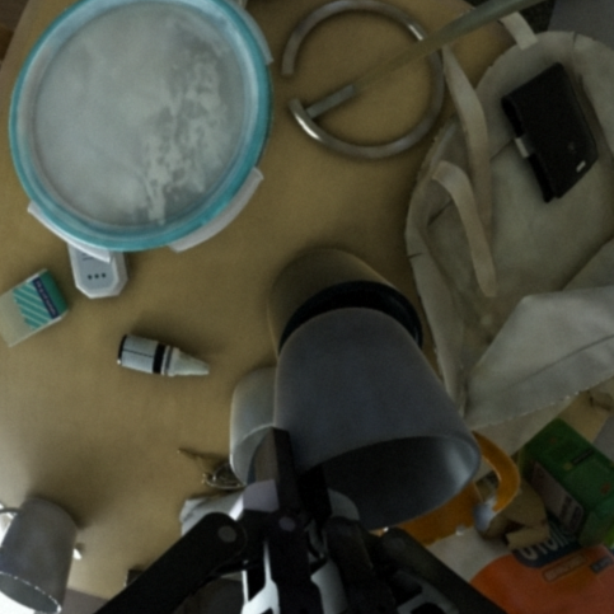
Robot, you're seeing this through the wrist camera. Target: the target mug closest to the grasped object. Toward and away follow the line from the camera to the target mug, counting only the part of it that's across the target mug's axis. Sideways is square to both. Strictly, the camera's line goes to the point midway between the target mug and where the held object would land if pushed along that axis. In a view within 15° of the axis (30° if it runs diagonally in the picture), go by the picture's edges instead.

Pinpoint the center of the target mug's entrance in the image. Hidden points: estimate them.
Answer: (355, 354)
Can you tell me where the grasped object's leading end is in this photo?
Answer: (345, 361)
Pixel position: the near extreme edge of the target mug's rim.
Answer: (323, 299)
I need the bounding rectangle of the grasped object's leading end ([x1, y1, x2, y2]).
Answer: [278, 306, 409, 405]
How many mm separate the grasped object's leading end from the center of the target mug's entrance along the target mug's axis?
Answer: 20 mm
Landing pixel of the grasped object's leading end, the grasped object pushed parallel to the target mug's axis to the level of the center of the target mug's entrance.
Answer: (336, 345)
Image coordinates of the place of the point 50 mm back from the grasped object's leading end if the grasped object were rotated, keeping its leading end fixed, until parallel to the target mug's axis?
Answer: (374, 412)
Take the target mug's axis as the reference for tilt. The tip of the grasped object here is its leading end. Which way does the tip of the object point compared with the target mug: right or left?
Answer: Right
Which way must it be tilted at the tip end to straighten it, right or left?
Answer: left
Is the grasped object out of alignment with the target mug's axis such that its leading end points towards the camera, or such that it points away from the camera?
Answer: towards
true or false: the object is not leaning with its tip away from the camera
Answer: true
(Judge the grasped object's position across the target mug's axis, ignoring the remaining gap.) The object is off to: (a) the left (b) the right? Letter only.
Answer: a
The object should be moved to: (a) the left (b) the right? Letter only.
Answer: b
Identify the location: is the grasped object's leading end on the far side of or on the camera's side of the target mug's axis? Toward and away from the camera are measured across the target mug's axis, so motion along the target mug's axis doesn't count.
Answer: camera's side
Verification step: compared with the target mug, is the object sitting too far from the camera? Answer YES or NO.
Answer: NO
